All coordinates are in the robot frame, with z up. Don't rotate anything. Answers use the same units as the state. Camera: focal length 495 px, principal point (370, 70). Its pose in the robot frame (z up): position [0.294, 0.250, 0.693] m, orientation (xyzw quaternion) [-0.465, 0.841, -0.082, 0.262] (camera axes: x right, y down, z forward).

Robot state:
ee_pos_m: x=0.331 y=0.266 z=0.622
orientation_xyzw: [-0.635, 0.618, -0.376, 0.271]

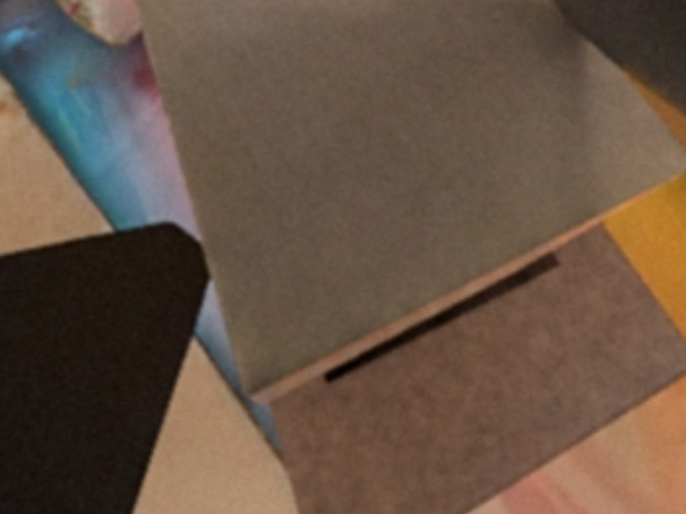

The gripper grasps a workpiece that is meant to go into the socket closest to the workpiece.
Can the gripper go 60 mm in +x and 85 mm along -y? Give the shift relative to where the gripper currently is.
x=0.060 y=-0.085 z=0.000
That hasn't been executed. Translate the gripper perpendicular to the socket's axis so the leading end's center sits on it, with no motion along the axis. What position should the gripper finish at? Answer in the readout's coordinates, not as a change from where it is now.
x=0.329 y=0.254 z=0.616
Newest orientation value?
[-0.635, 0.618, -0.376, 0.271]
